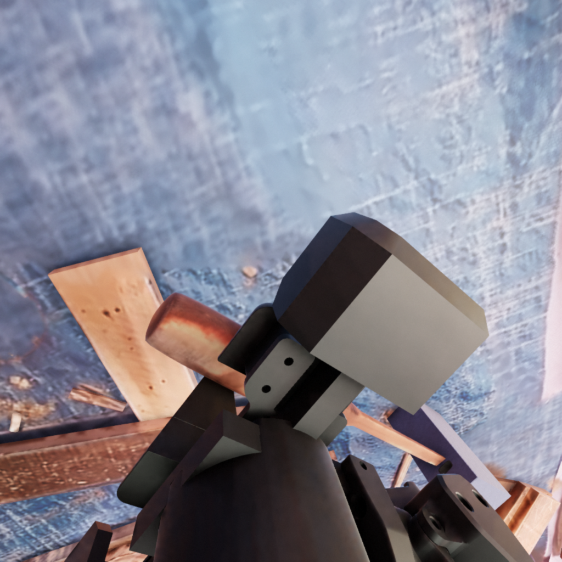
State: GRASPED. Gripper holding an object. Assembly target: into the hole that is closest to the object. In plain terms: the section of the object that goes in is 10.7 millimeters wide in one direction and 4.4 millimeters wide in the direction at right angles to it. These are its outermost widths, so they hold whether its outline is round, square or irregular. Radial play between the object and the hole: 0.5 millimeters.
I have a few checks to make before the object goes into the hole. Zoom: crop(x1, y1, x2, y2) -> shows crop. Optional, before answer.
crop(380, 410, 480, 510)
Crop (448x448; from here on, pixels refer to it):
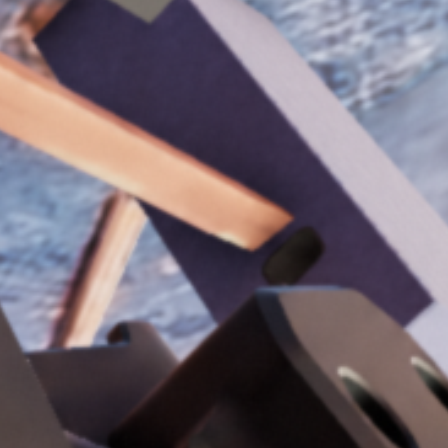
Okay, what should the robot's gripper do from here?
Turn the object 5° counterclockwise, as seen from its back end. Shift the object 2 mm toward the bottom of the picture and 3 mm to the near side. Then slide it straight in.
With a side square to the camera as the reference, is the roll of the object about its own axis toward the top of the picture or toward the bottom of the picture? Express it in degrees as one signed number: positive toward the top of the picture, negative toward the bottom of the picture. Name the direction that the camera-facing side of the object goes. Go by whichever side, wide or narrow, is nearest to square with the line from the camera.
-32
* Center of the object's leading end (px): (272,233)
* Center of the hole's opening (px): (293,258)
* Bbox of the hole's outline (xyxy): [265, 229, 321, 288]
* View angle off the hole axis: 32°
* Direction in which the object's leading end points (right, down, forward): [0.77, 0.53, 0.37]
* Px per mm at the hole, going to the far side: 5.8
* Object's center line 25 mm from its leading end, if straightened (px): (191,188)
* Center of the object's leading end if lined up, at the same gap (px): (285,254)
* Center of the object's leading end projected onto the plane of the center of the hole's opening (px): (280,237)
